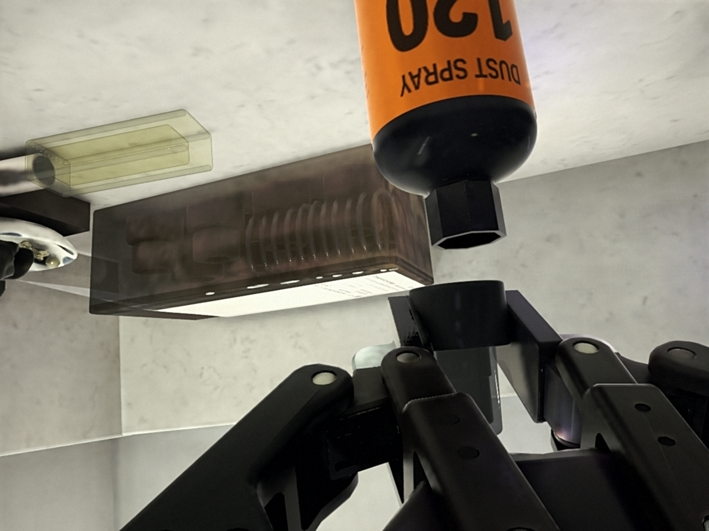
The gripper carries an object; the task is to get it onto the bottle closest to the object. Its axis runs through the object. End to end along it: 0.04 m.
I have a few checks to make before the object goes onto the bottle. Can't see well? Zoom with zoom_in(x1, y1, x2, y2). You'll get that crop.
zoom_in(350, 210, 580, 440)
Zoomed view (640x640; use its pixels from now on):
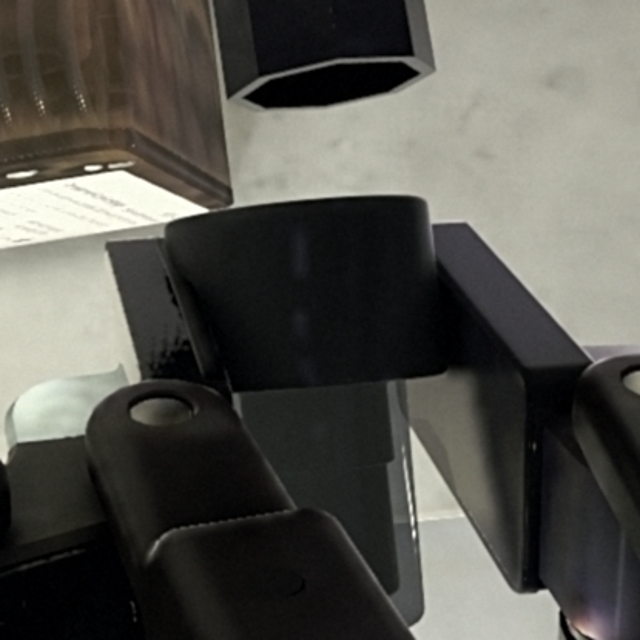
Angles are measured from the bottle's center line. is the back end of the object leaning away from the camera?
yes
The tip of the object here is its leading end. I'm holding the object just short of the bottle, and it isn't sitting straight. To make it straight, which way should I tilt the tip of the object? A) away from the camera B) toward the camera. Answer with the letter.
A
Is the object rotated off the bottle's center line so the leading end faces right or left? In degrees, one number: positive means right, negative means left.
2
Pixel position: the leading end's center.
(293, 210)
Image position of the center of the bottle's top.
(329, 85)
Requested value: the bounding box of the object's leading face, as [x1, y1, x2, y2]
[163, 193, 428, 226]
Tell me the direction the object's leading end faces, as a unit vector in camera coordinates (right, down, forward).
[-0.08, -0.99, 0.13]
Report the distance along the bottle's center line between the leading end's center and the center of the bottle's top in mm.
12.0 mm
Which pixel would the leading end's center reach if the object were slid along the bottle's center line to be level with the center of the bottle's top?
(276, 94)
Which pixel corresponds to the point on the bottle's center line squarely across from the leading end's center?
(348, 203)
